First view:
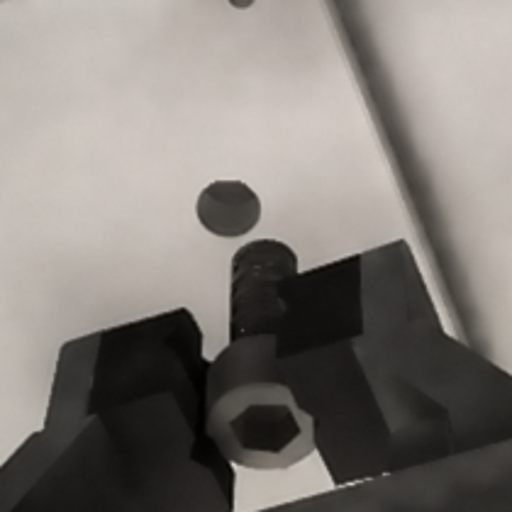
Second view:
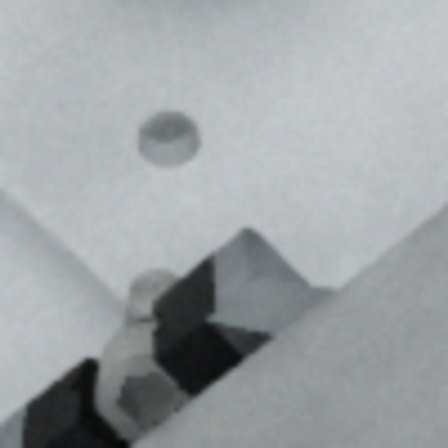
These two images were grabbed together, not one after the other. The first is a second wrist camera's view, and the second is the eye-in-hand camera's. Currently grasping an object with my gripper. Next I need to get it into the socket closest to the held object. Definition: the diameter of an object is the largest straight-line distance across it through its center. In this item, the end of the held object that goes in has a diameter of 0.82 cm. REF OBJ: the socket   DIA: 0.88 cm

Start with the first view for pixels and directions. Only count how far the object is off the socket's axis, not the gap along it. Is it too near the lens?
Yes

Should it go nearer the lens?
No

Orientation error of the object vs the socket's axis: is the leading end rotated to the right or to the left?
left

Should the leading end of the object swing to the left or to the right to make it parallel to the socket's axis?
right

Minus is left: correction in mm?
-5.3 mm

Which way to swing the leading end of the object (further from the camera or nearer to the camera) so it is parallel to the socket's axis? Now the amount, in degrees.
further, 7°

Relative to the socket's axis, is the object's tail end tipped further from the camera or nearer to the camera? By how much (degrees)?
further, 7°
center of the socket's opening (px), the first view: [228, 208]
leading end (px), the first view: [264, 263]
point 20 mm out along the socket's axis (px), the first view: [219, 285]
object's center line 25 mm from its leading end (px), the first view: [265, 406]
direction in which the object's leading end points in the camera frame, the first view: [0.00, -0.49, 0.87]
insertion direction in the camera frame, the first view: [0.05, -0.38, 0.92]
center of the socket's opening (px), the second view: [168, 141]
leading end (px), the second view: [158, 296]
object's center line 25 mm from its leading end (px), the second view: [150, 386]
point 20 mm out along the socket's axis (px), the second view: [177, 205]
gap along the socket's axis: 27.5 mm
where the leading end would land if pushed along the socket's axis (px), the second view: [149, 200]
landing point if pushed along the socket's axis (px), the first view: [272, 159]

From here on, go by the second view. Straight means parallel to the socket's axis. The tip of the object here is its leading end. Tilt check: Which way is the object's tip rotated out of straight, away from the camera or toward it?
The tip is rotated 6° away from the camera.
